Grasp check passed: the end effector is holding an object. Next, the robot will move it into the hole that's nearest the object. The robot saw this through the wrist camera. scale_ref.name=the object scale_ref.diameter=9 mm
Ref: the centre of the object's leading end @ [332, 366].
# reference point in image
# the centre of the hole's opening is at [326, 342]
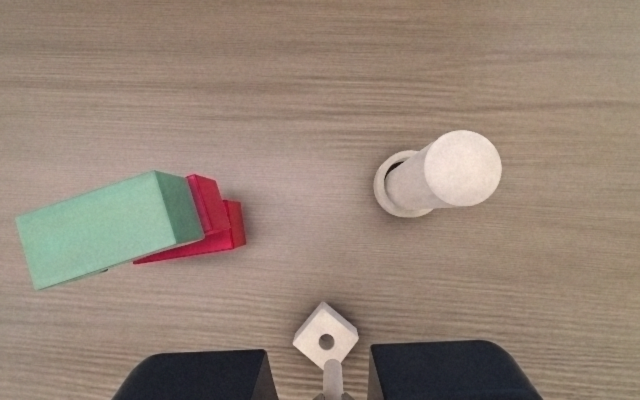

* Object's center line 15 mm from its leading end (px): [333, 387]
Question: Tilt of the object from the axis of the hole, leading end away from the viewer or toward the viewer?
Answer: Toward
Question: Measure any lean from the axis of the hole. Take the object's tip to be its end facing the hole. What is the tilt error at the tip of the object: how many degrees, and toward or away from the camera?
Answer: 9° toward the camera
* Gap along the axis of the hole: 32.9 mm
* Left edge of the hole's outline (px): [318, 342]
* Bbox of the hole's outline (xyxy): [318, 334, 334, 350]
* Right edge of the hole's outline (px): [334, 342]
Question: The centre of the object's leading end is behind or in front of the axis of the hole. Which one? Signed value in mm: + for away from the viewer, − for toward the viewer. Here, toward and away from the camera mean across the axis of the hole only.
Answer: -0.9
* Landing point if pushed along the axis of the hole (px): [332, 340]
